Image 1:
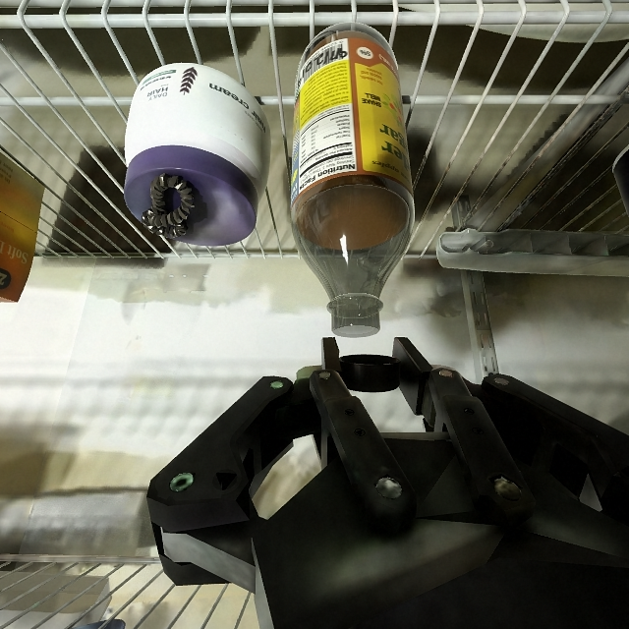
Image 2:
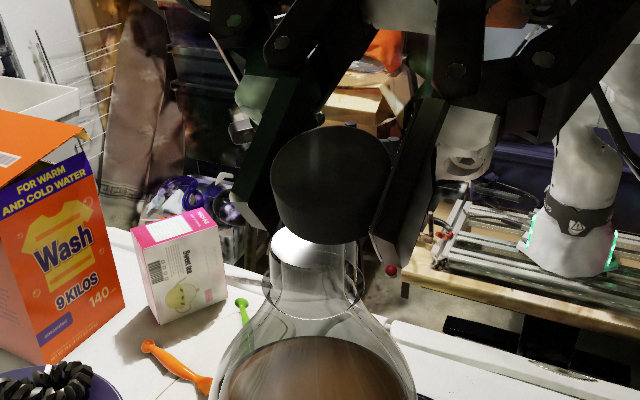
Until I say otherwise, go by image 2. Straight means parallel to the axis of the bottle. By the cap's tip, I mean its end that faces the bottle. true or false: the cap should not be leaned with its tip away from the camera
true
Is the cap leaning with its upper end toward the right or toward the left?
Its upper end is leaning toward the left.
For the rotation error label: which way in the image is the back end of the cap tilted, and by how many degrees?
Left, 7°
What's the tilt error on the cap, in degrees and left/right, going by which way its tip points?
7° right
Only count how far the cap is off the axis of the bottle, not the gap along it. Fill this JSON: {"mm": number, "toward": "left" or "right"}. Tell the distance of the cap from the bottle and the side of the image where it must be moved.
{"mm": 6, "toward": "left"}
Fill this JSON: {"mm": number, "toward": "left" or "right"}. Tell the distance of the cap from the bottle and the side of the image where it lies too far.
{"mm": 6, "toward": "right"}
